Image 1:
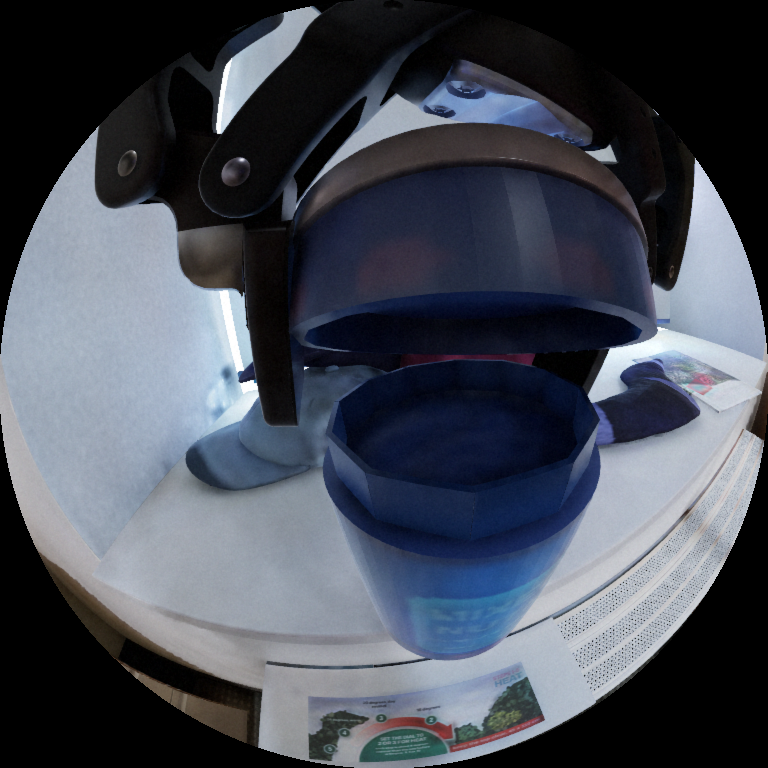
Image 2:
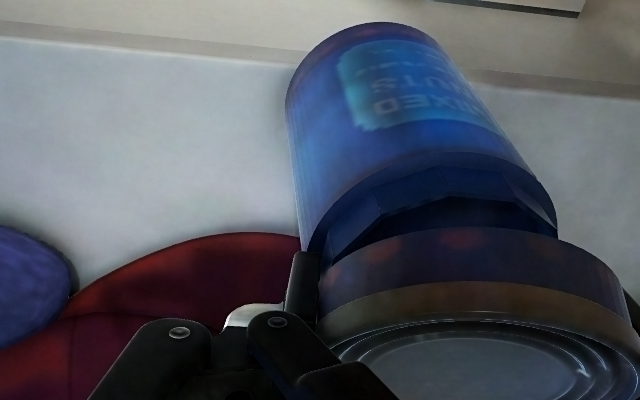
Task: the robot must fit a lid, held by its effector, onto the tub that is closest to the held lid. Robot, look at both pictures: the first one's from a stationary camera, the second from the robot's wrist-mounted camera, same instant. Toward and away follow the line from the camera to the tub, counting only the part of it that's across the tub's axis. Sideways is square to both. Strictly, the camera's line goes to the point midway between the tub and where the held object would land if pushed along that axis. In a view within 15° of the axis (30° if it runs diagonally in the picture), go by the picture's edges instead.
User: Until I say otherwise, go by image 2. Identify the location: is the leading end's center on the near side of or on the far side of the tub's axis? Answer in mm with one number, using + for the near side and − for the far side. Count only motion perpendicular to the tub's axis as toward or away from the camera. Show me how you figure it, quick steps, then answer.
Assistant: Image 2: leading end at [460, 314], tub at [442, 290]
Image 1: leading end at [473, 343], tub at [462, 394]
Let g be the gap along the axis, d the offset away from image 2's camera, and s the offset to the right in image 2
s ≈ 2.0 mm
In image 2 it looks 6.9 mm out along the axis: 0.75 g + 0.66 d - 0.01 s = 6.9
In image 1 it looks 2.7 mm across the axis (right is positive): -0.78 d - 0.62 s = 2.7
Solving: g = 13.7 mm, d = -5.1 mm
=> 5.1

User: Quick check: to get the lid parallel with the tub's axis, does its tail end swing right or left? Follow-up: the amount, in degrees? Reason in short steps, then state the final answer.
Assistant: Leading end at [460, 314]
10 mm back along its center line: [462, 353]
If it were straight, that would be at [473, 347]
The difference has a component of 11.9 px left
At about 4.32 px/mm, that's 11.9 / 4.32 = 2.8 mm
Its tail end leans asin(2.8 / 10) = 16° that way, so its leading end points right
=> Right, 16°

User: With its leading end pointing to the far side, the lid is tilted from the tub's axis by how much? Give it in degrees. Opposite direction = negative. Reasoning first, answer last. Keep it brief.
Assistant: Leading end at [460, 314]
10 mm back along its center line: [462, 353]
If it were straight, that would be at [473, 347]
The difference has a component of 4.2 px to the far side
At about 2.61 px/mm, that's 4.2 / 2.61 = 1.6 mm
Its tail end leans asin(1.6 / 10) = 9° that way, so its leading end points to the near side
=> -9
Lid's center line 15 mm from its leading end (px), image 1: [469, 276]
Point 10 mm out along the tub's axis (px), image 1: [461, 355]
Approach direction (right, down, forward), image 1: [0.14, 0.93, 0.33]
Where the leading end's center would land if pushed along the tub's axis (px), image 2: [444, 276]
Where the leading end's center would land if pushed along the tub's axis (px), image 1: [474, 402]
